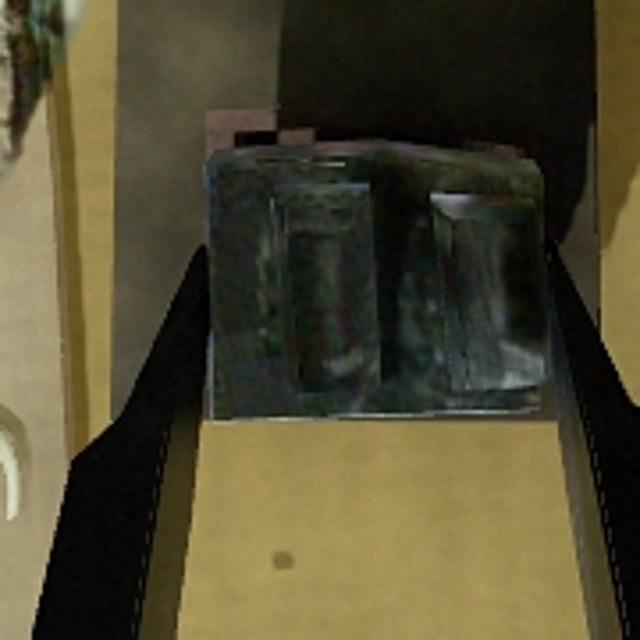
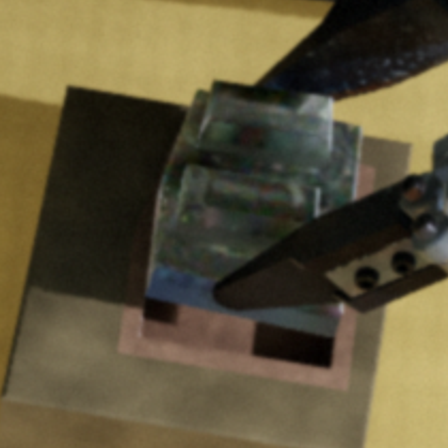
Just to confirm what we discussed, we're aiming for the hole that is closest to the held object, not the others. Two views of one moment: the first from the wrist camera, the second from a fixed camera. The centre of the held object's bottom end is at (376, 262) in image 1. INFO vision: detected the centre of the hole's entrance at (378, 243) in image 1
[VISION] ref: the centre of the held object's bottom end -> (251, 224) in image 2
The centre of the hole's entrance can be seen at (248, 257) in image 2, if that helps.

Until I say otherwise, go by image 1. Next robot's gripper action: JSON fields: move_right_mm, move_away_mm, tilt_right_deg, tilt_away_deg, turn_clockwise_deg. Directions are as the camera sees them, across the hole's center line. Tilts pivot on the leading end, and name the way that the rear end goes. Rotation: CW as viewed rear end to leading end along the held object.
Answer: {"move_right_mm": 0.2, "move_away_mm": 0.3, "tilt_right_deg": 0, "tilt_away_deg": -6, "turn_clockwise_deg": 1}
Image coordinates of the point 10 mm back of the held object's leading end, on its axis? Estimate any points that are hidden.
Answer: (375, 287)
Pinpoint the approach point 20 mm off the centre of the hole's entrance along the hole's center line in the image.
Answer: (376, 279)
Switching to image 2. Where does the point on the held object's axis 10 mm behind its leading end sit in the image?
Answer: (259, 197)
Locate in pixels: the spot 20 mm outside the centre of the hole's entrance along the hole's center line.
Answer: (256, 201)
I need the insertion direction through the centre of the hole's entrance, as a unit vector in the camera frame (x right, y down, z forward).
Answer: [-0.16, 0.59, 0.79]
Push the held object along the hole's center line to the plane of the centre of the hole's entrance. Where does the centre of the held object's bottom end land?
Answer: (246, 257)
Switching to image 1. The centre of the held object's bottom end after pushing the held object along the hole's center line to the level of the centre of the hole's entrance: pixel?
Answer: (377, 242)
